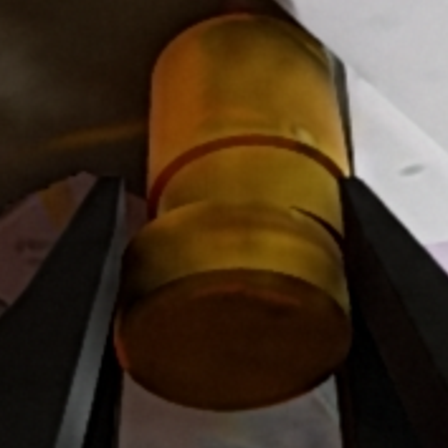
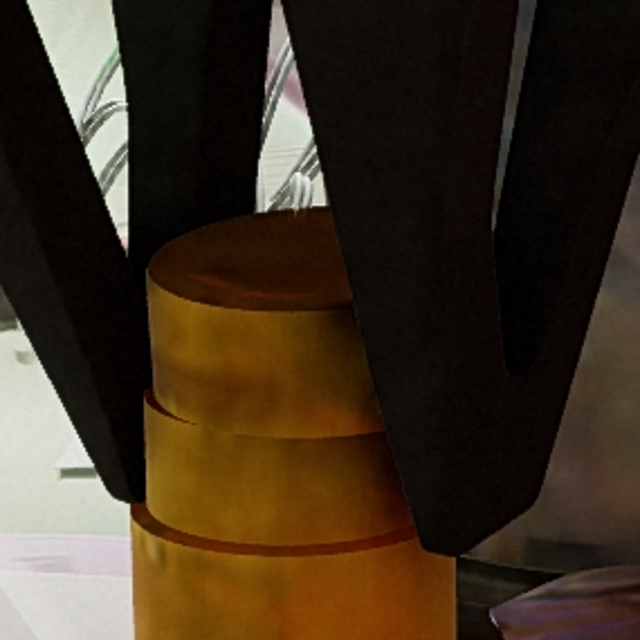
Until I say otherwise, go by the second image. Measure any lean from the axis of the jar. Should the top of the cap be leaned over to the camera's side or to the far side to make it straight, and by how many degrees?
To the far side, 3 degrees.
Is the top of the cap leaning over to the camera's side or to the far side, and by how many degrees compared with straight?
To the camera's side, 3 degrees.
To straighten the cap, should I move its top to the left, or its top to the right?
Top to the right
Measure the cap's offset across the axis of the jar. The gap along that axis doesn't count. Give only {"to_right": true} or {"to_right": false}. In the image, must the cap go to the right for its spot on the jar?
{"to_right": false}
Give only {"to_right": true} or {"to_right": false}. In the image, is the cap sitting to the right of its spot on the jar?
{"to_right": true}
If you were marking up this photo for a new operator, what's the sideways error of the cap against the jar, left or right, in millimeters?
Right, 3 mm
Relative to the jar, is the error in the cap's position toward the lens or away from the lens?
Toward the lens
